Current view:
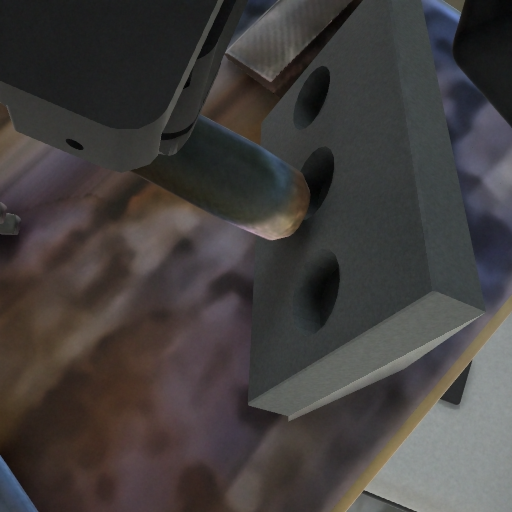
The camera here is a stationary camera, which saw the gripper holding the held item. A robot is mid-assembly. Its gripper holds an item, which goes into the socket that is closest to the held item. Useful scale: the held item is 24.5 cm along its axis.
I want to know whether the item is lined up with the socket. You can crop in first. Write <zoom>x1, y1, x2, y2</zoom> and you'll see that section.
<zoom>130, 130, 390, 390</zoom>
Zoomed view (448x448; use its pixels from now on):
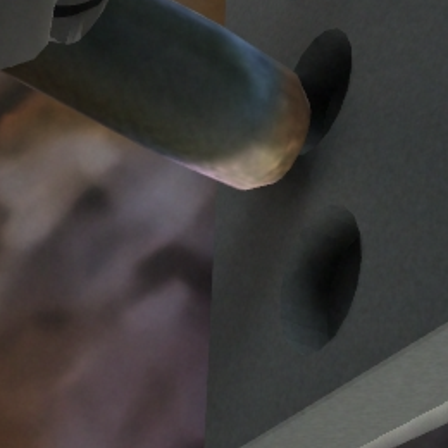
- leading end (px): (286, 141)
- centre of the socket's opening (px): (314, 90)
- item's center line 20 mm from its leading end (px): (198, 94)
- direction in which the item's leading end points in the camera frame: [0.85, 0.41, 0.33]
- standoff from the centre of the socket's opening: 3.6 mm
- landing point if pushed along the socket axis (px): (302, 147)
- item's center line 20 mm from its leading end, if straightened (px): (197, 102)
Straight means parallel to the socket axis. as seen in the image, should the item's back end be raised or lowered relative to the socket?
it should be lowered.
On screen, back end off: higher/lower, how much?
Higher, 4.0°
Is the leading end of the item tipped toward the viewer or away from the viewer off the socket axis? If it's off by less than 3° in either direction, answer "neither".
toward
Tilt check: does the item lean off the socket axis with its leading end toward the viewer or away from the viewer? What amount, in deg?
5.1° toward
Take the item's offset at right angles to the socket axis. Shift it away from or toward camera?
Away
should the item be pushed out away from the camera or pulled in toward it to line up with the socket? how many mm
pushed out away from the camera, 5.3 mm
